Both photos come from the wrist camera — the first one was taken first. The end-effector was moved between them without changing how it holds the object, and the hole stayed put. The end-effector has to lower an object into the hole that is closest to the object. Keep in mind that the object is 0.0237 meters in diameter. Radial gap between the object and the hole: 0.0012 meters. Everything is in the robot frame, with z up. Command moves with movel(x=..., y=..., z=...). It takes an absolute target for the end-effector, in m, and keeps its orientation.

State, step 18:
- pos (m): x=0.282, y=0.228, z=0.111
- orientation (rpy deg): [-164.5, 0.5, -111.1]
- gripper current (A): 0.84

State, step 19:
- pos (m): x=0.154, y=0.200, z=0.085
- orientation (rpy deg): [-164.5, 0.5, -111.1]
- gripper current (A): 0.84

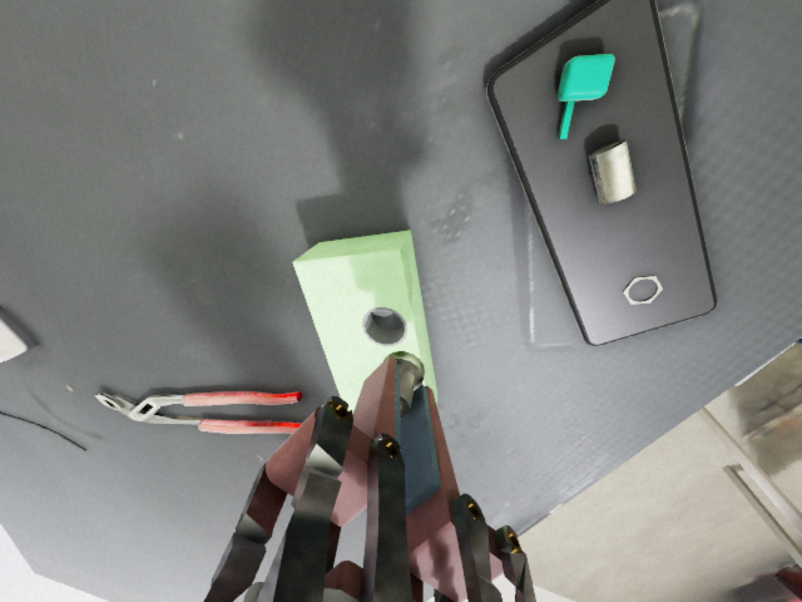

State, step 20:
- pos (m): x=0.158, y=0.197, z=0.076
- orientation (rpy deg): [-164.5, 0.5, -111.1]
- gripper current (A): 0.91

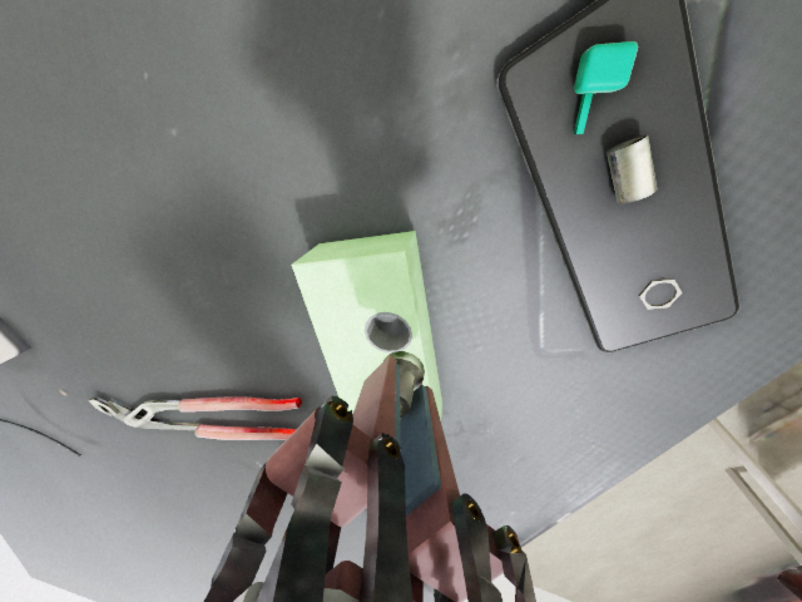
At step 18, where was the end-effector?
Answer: x=0.282, y=0.228, z=0.111
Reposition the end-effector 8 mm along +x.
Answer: movel(x=0.166, y=0.197, z=0.076)
